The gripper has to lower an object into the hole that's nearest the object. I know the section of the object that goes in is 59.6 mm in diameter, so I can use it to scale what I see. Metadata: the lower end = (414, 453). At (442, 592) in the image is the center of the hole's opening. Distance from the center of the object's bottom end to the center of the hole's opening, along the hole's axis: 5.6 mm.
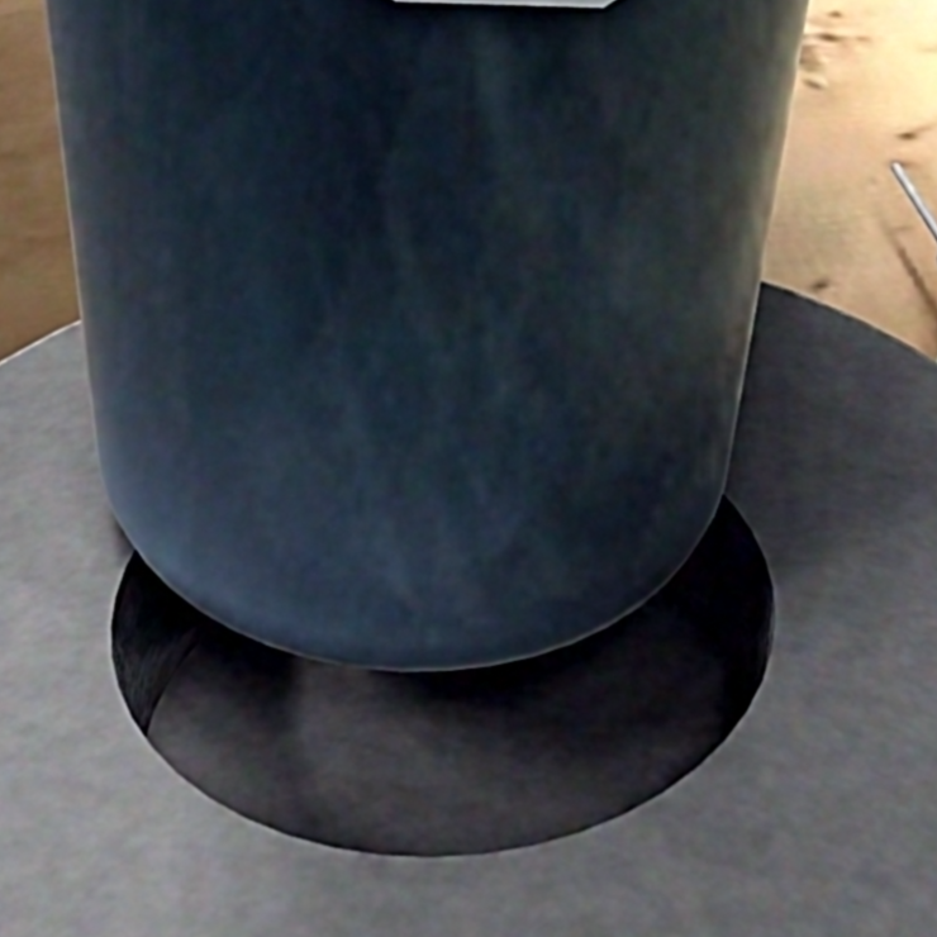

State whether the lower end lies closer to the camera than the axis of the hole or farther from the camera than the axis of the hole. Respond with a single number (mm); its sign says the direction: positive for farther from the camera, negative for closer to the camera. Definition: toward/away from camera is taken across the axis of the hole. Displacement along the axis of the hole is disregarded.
+13.7
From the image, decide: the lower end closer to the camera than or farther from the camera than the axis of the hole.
Farther
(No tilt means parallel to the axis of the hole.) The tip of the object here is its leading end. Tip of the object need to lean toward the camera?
Yes
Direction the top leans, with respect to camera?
Toward the camera.
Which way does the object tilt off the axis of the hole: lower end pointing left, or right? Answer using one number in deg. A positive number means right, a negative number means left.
-4
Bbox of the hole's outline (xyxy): [111, 396, 773, 857]
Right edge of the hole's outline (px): (769, 572)
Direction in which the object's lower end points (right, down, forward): [-0.04, 0.78, 0.62]
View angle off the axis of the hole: 47°
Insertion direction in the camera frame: [0.03, 0.82, 0.58]
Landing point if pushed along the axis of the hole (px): (416, 498)
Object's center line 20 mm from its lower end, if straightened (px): (403, 279)
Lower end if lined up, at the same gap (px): (440, 546)
